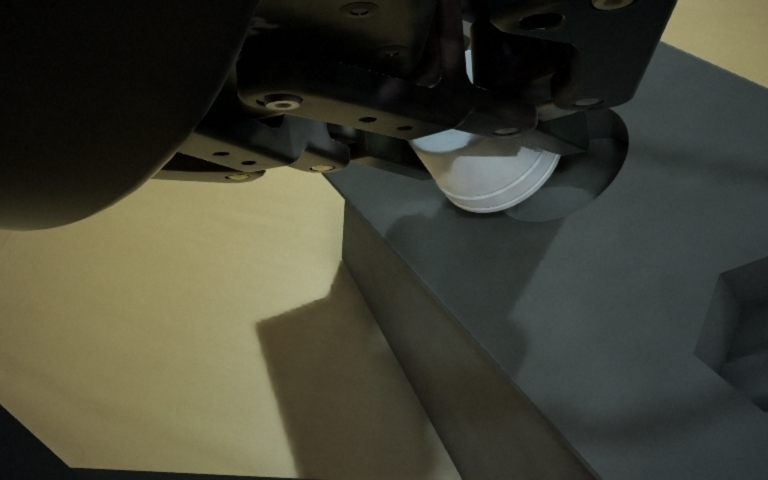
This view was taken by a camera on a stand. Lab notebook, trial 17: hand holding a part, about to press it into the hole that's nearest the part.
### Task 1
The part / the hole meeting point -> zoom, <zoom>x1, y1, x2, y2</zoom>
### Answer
<zoom>350, 50, 680, 380</zoom>
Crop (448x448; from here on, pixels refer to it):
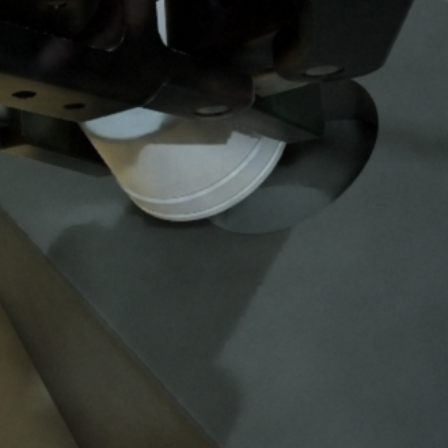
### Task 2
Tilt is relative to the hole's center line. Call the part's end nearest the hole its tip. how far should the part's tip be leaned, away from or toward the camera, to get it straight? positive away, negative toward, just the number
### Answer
-6.8°
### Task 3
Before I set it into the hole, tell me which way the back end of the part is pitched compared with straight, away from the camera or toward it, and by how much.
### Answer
Toward the camera by 6.8°
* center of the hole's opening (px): (282, 150)
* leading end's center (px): (204, 143)
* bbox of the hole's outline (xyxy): [193, 72, 378, 233]
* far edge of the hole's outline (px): (243, 101)
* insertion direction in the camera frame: [0.55, 0.55, 0.62]
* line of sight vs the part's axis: 43.7°
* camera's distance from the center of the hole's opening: 22.8 cm
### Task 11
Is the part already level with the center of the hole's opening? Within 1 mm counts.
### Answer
no
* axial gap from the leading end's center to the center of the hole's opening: 9.9 mm
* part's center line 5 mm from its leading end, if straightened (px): (191, 125)
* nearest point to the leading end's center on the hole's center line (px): (257, 116)
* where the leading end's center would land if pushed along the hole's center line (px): (229, 175)
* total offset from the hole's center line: 10.6 mm
